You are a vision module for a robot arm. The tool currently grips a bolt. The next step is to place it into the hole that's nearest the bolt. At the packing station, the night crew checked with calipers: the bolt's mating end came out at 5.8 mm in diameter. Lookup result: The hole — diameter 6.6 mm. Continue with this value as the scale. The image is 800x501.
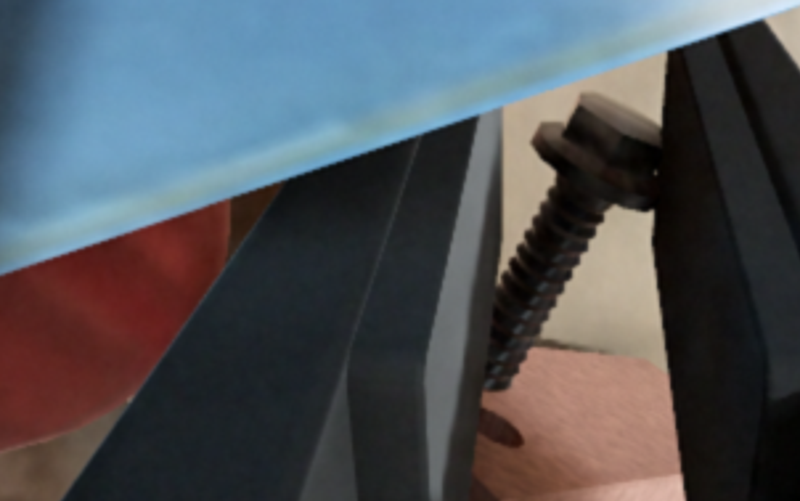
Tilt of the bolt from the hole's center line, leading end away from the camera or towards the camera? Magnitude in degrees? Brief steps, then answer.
If it were straight, the bolt would be seen about 73° from end-on
It's seen about 60° from end-on
Its back end leans 73 - 60 = 13° towards the camera, so its leading end points away from the camera
Final answer: 13 deg away
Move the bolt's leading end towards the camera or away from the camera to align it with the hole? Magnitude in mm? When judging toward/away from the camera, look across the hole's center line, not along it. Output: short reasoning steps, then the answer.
Leading end at [481, 376], hole at [492, 425]
Gap along the axis ≈ 2.7 mm
Pushed straight in, it lands at [467, 402]
Its miss has a component of 7.2 px away from the camera
Scale that way ≈ 3.88 px/mm
Offset = 7.2 / 3.88 = 1.9 mm
Final answer: 1.9 mm towards
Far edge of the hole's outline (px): [497, 414]
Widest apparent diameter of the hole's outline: 73 px
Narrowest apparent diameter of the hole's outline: 26 px
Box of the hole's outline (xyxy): [460, 404, 523, 447]
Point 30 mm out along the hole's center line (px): [651, 130]
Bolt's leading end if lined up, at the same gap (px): [506, 398]
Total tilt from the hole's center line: 13 deg
